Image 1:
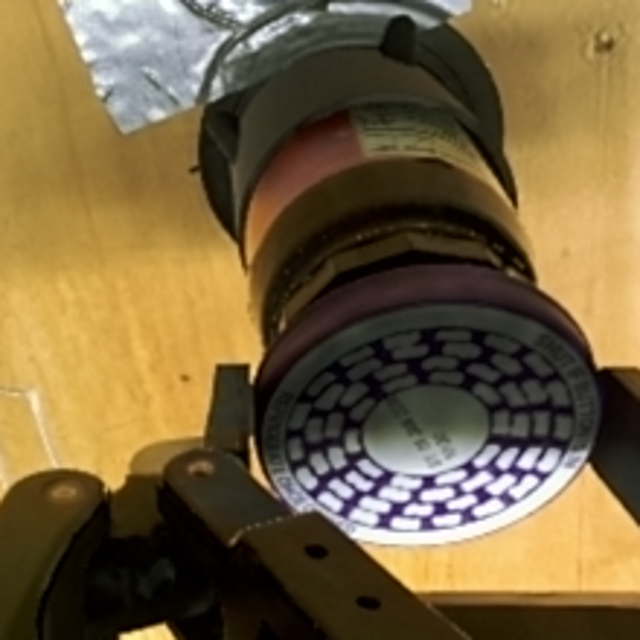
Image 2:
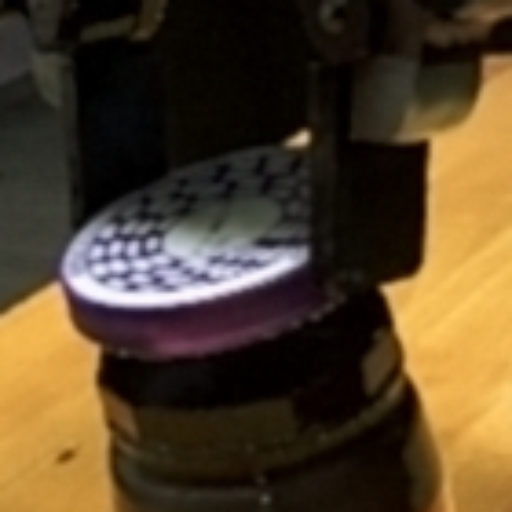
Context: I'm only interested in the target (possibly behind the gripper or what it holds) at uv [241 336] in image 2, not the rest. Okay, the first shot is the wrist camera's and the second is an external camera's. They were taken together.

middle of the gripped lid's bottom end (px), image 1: (419, 405)
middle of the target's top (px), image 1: (413, 374)
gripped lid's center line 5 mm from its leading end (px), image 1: (423, 423)
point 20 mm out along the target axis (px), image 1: (431, 434)
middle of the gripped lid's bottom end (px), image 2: (231, 261)
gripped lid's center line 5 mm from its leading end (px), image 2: (225, 238)
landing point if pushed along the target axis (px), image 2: (246, 328)
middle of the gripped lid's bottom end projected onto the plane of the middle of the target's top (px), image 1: (407, 362)

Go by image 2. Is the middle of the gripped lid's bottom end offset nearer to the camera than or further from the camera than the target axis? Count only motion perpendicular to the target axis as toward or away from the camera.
further

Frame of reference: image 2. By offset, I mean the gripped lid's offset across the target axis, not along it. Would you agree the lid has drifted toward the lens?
No

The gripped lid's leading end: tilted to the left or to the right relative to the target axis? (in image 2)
right

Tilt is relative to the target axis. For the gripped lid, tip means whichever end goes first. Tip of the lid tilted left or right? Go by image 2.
Right

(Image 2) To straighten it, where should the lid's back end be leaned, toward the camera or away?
It should be leaned away from the camera.

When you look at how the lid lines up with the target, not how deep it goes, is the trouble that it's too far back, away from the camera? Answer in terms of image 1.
No

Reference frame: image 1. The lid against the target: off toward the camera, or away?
toward the camera
